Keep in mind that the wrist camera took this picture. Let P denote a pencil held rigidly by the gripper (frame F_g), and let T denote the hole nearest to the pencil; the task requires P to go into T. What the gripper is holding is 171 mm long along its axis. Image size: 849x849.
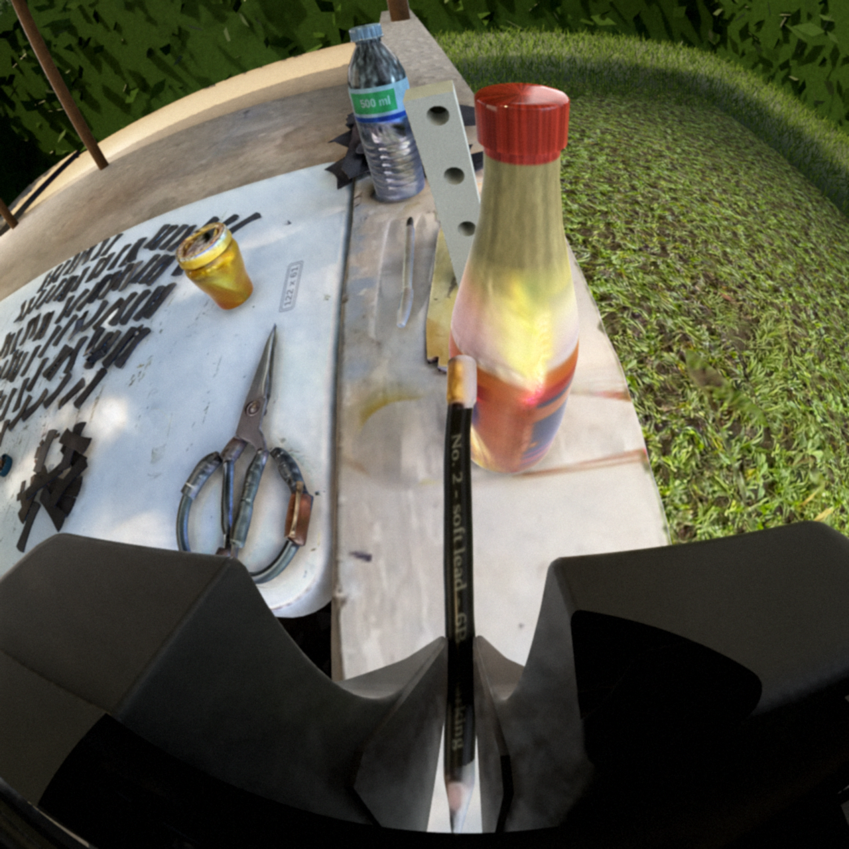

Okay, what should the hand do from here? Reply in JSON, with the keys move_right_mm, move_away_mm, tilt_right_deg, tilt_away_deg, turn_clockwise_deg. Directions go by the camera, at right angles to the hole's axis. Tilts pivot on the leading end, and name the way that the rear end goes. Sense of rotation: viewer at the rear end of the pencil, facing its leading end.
{"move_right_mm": 0.2, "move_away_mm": -0.3, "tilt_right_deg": 0, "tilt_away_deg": 1, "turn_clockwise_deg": 0}

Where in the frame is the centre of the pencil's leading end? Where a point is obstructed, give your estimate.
(461, 362)

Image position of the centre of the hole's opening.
(454, 176)

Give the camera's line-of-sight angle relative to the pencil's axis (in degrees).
52°

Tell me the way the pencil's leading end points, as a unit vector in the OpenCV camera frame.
[0.03, -0.87, 0.50]

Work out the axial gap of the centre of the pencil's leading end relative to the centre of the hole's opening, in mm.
159.6 mm

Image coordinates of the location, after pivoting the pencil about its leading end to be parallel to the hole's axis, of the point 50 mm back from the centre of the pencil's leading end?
(463, 479)

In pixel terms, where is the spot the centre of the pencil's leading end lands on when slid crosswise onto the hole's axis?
(461, 362)

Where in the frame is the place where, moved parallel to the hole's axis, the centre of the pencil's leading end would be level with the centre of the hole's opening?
(453, 176)
